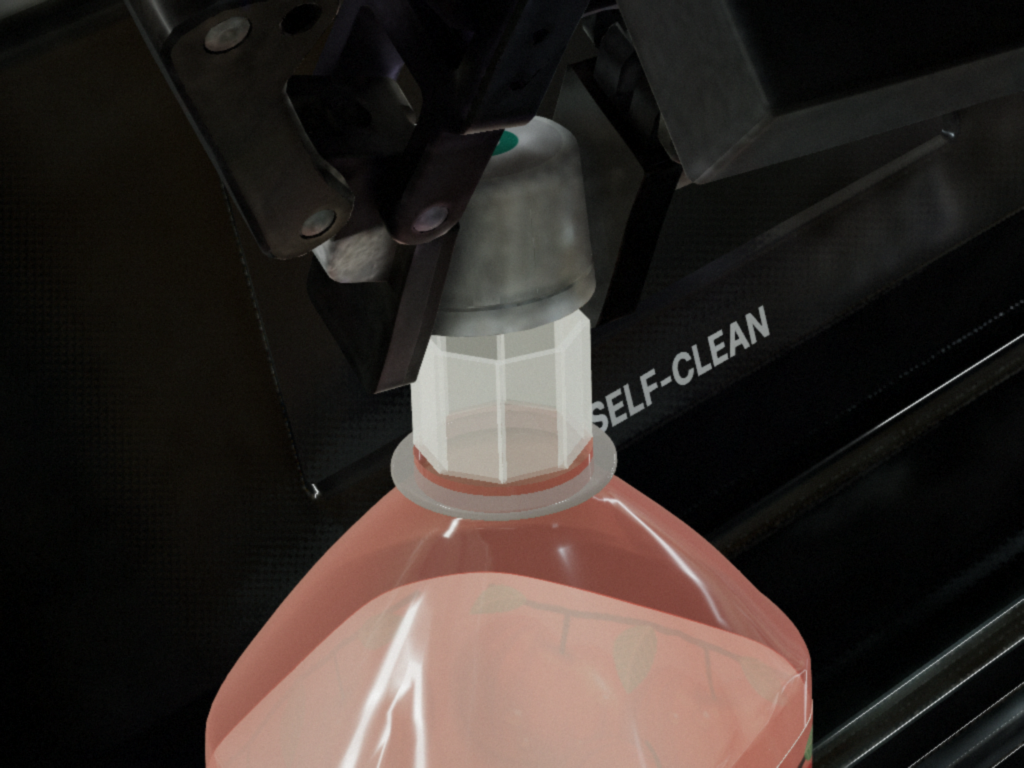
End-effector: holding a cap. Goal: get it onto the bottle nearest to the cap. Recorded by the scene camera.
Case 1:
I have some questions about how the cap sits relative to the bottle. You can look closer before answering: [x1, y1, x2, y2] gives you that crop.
[320, 120, 630, 430]
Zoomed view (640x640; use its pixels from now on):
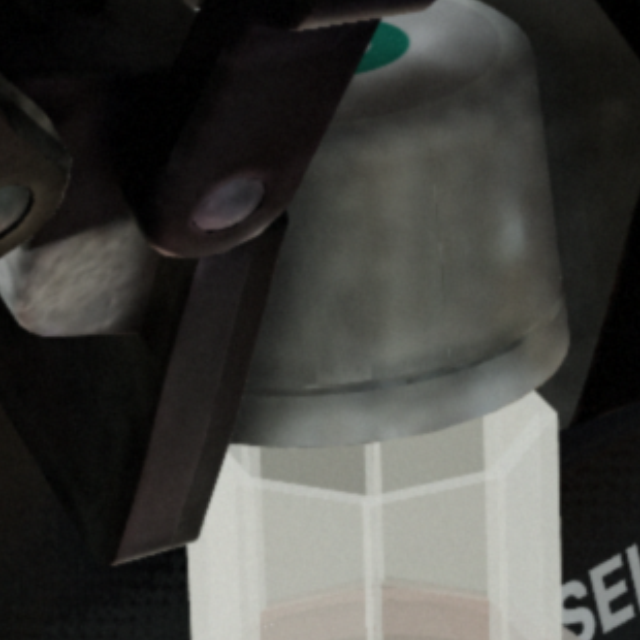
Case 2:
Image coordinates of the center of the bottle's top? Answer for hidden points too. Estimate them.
(371, 416)
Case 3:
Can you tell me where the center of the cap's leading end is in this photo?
(345, 363)
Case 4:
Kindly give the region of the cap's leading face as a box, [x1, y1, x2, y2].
[121, 276, 569, 454]
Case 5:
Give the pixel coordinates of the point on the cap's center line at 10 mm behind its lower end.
(331, 231)
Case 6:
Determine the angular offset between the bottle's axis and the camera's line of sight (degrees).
63
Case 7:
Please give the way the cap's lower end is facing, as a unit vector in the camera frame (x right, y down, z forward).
[0.09, 0.91, 0.41]
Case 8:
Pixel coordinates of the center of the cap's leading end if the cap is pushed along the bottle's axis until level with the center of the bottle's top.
(347, 409)
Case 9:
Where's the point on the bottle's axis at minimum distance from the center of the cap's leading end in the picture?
(368, 370)
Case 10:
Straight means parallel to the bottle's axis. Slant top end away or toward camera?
toward
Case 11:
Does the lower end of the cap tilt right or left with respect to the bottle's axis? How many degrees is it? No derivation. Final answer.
3 degrees right
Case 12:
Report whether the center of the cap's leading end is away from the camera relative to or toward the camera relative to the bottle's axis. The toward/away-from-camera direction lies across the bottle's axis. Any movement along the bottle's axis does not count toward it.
Away
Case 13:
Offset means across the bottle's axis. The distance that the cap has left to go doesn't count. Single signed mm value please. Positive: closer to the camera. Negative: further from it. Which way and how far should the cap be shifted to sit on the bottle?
1.3
